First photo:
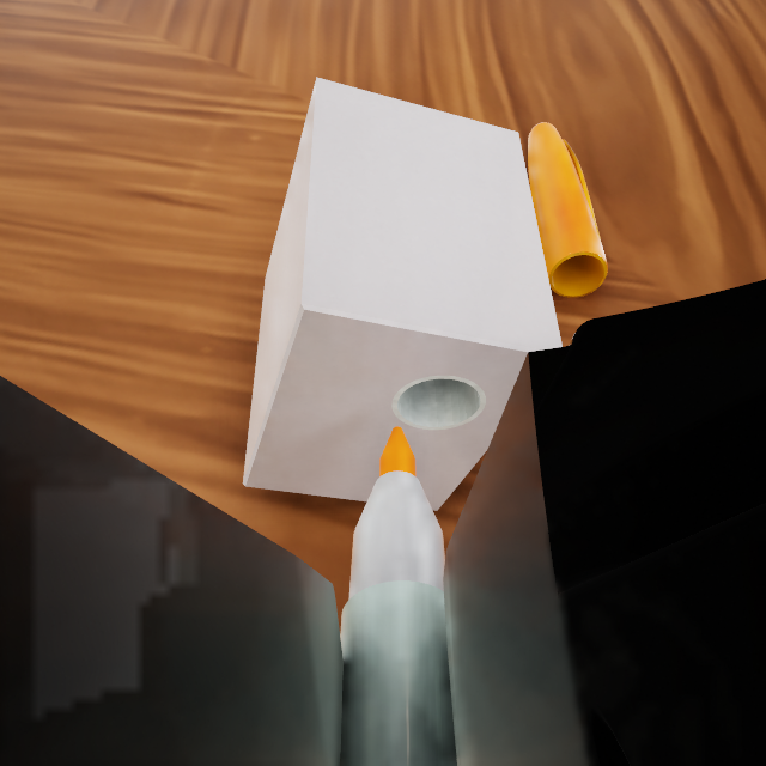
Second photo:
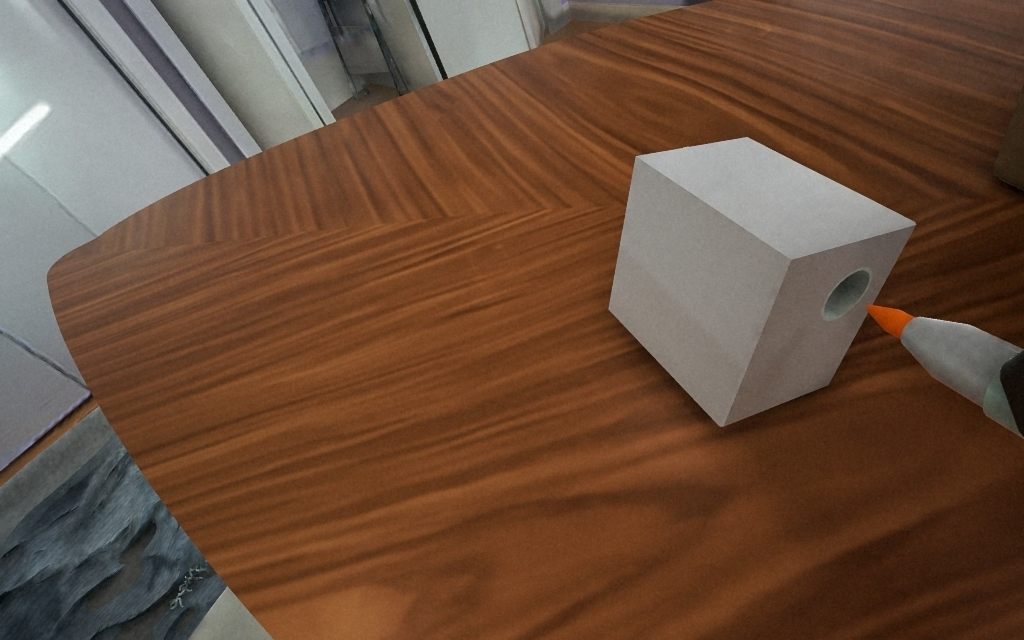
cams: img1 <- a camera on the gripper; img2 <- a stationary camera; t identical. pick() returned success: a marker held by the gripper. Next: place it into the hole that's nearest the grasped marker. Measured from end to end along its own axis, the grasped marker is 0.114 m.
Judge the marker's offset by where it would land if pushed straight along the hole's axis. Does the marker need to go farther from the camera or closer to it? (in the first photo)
Farther from the camera, by 8 mm.

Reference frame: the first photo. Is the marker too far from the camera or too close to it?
Too close to the camera, by 8 mm.

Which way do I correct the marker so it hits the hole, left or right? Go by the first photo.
right

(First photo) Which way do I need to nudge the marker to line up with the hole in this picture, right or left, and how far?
Right, 6 mm

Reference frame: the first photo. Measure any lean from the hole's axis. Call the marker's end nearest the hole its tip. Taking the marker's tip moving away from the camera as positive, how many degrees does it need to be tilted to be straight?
-10°

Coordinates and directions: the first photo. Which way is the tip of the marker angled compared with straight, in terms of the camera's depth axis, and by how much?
Away from the camera, 10°
